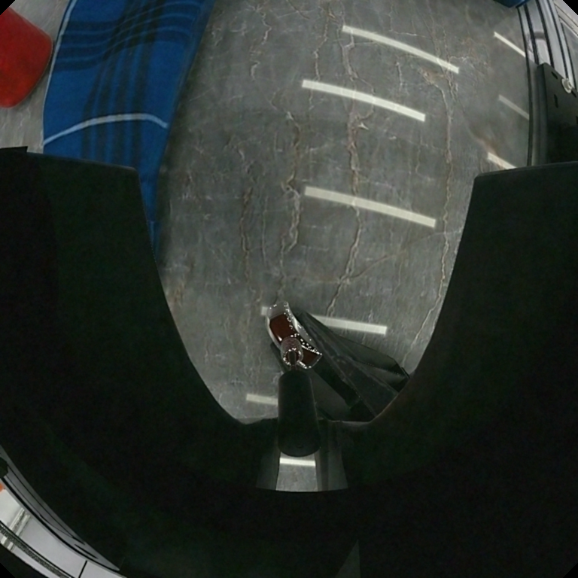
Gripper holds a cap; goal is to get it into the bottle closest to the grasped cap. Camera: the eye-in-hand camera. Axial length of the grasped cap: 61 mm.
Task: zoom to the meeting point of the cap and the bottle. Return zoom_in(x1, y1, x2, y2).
zoom_in(250, 310, 350, 410)
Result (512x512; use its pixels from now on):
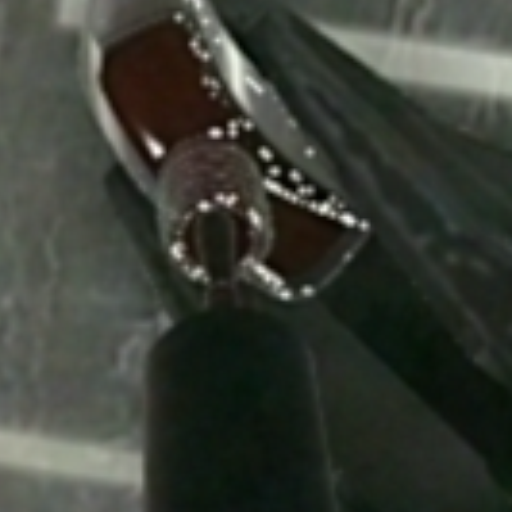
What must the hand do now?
Tilt the cap's tail end 5° closer to the camera, pivoting on its leading end. Move the cap 3 mm farther from the camera. Then push it straight in.
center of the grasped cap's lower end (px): [213, 221]
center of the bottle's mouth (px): [216, 239]
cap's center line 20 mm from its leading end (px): [223, 340]
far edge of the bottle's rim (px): [218, 270]
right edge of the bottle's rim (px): [252, 237]
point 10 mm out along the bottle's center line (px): [219, 288]
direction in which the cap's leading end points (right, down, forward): [-0.04, -0.34, 0.94]
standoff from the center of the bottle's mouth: 2 mm
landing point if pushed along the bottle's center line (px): [213, 213]
